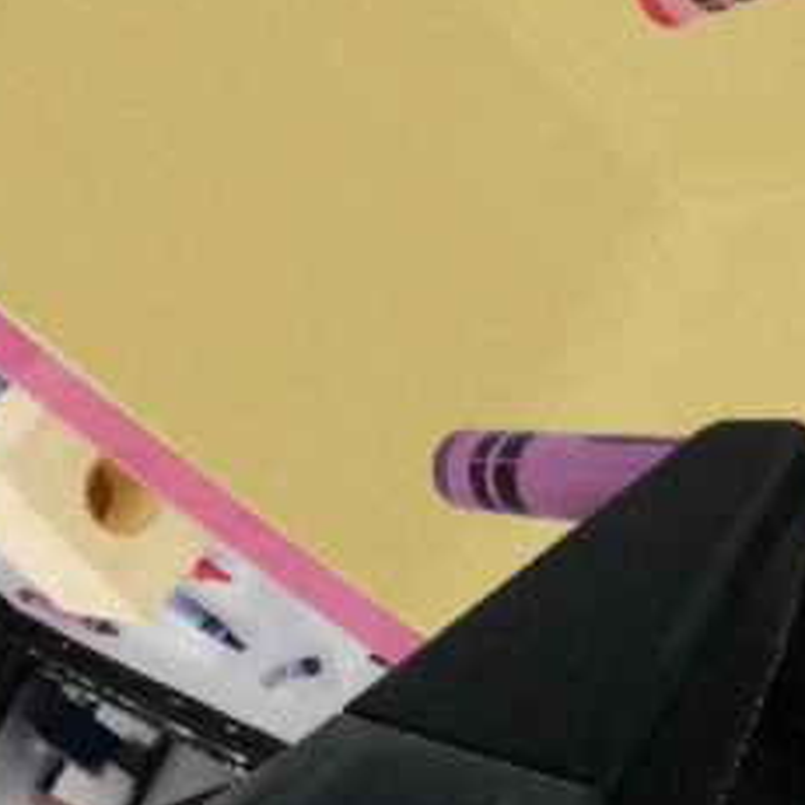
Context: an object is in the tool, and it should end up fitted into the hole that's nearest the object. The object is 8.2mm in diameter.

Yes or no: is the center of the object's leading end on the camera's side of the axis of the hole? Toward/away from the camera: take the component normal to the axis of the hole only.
no

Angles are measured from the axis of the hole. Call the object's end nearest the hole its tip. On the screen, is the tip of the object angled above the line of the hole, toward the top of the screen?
Yes

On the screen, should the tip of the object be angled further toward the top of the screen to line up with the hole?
No

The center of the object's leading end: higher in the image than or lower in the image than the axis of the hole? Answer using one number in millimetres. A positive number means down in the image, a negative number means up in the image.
-0.4

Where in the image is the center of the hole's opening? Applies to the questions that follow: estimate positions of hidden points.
(125, 491)

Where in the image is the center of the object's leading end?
(462, 468)

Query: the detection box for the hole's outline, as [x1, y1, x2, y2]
[84, 447, 165, 535]

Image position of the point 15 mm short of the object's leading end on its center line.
(558, 475)

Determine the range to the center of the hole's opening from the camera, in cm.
21.5 cm

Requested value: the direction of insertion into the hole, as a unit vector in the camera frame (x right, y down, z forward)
[-0.67, 0.07, 0.73]

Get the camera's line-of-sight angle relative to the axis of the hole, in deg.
22.1

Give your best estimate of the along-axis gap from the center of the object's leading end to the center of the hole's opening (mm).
84.4

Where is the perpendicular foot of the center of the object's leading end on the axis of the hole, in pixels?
(445, 473)

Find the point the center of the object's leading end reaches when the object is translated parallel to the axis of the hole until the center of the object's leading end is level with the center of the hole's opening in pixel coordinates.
(138, 488)
